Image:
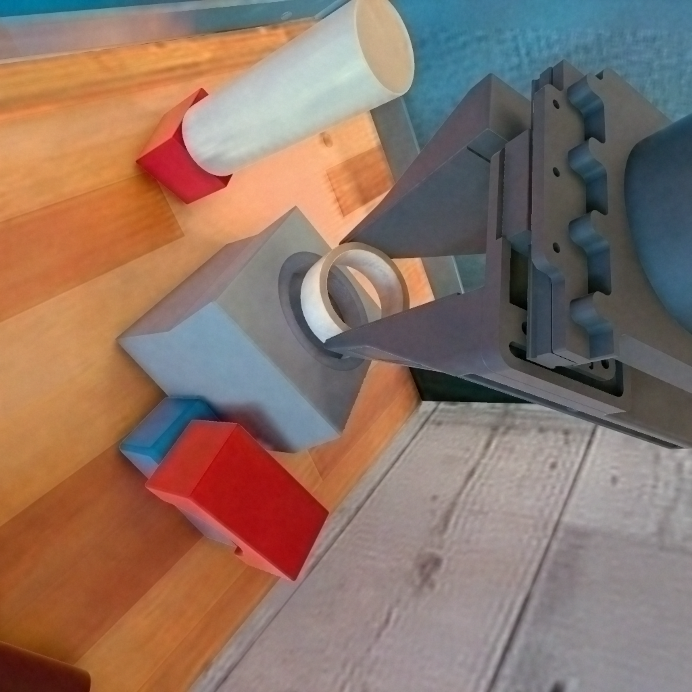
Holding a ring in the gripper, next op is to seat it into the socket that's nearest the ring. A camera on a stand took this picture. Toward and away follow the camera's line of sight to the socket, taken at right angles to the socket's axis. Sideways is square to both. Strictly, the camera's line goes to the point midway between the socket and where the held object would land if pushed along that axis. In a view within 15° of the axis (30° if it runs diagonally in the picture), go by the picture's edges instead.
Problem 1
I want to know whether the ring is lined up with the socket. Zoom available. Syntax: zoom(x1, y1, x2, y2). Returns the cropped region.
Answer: zoom(230, 220, 440, 430)
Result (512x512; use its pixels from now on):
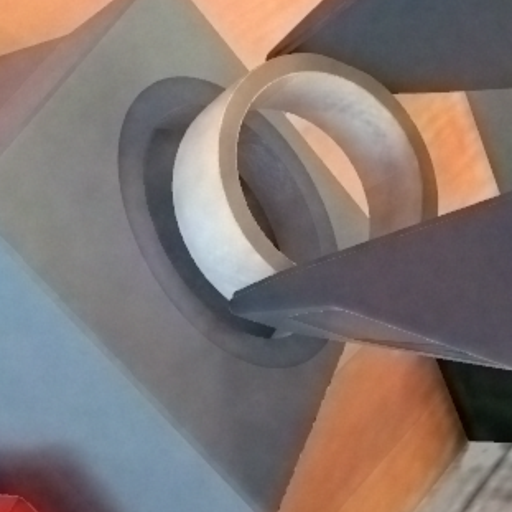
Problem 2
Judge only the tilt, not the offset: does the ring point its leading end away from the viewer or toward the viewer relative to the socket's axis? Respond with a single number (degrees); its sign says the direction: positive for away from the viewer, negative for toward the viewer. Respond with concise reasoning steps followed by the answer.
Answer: If it were straight, the ring would be seen about 56° from end-on
It's seen about 36° from end-on
Its rear end leans 56 - 36 = 20° toward the viewer, so its leading end points away from the viewer
Answer: 20
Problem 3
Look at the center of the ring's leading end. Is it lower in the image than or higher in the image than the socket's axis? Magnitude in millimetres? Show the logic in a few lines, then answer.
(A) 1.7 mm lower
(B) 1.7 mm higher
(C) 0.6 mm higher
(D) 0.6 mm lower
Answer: Leading end at x=283, y=206, socket at x=238, y=219
Gap along the axis ≈ 9.5 mm
Pushed straight in, it lands at x=241, y=229
Its miss has a component of 10.4 px toward the bottom of the picture
Scale that way ≈ 6.09 px/mm
Offset = 10.4 / 6.09 = 1.7 mm
Answer: A
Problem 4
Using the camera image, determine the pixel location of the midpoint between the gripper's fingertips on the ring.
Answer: x=281, y=184
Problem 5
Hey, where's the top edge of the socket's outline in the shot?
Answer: x=176, y=107
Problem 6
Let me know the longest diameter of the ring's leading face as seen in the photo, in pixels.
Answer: 248 px
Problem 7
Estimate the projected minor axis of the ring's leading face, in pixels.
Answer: 200 px
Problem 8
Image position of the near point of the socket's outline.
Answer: x=168, y=257
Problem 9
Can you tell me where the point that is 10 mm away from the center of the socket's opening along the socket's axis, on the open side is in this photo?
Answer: x=282, y=194
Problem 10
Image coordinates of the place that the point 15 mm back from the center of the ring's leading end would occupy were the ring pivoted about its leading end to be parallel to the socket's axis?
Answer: x=354, y=166
